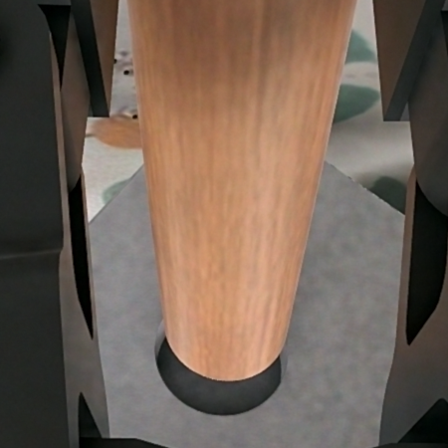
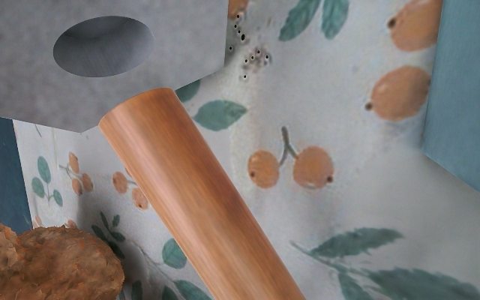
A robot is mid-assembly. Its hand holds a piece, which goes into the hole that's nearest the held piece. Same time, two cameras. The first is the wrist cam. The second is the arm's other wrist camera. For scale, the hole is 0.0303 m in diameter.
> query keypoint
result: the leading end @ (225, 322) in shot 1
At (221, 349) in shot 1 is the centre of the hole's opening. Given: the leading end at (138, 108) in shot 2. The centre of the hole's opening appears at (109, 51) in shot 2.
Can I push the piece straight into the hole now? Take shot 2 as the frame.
No. Swing the piece's back end 6° left and 4° closer to the camera, pivoting on its leading end. Then slide it straight in.
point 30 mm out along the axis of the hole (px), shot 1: (227, 308)
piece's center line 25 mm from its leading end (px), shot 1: (228, 267)
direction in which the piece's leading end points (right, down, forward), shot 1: [0.00, 0.53, 0.85]
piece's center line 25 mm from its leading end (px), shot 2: (180, 172)
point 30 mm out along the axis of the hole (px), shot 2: (151, 132)
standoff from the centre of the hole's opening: 21.1 mm
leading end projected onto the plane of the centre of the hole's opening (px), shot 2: (109, 51)
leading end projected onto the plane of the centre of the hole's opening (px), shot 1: (221, 350)

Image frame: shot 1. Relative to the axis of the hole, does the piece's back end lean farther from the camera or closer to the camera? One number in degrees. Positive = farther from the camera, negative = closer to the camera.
+7
